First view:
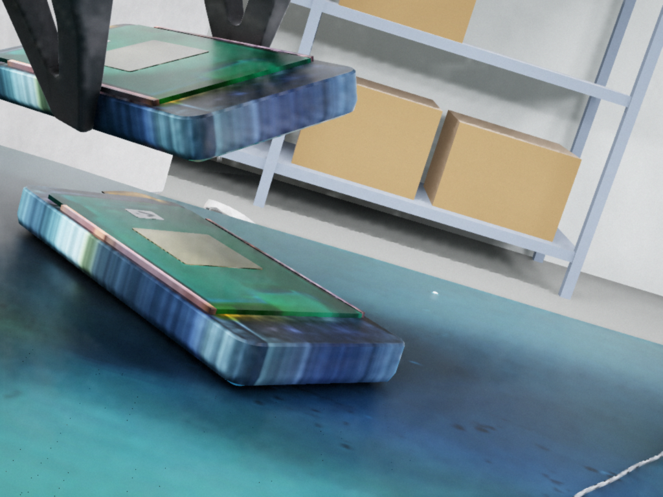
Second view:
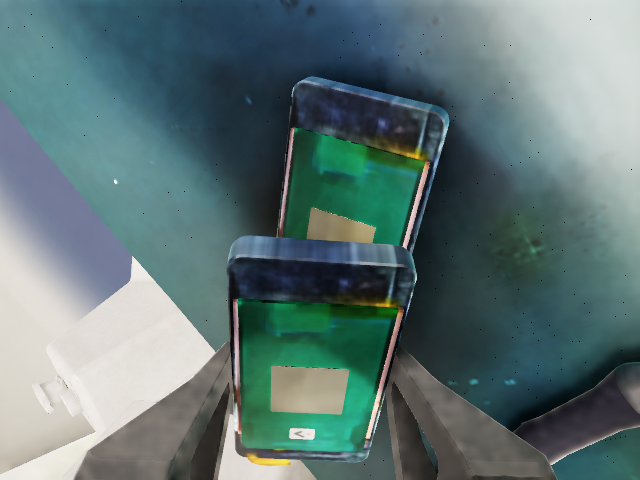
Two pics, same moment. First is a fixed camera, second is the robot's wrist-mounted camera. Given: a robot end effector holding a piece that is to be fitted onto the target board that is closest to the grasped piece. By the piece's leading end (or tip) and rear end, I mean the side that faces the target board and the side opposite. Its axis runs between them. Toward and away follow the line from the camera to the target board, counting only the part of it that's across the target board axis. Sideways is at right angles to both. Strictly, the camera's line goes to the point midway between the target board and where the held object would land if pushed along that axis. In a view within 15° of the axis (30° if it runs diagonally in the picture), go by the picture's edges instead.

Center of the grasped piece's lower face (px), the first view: (156, 105)
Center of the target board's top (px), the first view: (198, 249)
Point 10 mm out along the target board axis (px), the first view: (208, 215)
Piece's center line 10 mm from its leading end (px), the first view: (152, 69)
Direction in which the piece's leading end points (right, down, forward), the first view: [0.06, 0.92, 0.39]
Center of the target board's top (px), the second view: (339, 243)
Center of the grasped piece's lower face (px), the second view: (310, 353)
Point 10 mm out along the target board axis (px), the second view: (330, 256)
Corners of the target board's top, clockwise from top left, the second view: (289, 125), (430, 162), (381, 344), (271, 304)
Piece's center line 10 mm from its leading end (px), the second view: (310, 375)
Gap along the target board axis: 32 mm
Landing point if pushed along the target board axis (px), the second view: (338, 305)
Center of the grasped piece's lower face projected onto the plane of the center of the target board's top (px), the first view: (127, 212)

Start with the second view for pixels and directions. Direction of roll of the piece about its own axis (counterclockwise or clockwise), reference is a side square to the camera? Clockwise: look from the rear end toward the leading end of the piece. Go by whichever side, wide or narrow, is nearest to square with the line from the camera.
Clockwise

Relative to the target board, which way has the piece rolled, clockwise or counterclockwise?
Counterclockwise

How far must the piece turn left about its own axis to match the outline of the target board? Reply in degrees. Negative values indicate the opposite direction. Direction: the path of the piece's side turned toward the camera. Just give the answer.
-1.6

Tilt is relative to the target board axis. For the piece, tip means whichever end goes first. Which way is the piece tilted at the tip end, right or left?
Left

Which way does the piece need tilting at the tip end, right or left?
Right

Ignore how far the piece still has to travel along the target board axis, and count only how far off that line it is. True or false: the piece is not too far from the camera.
False
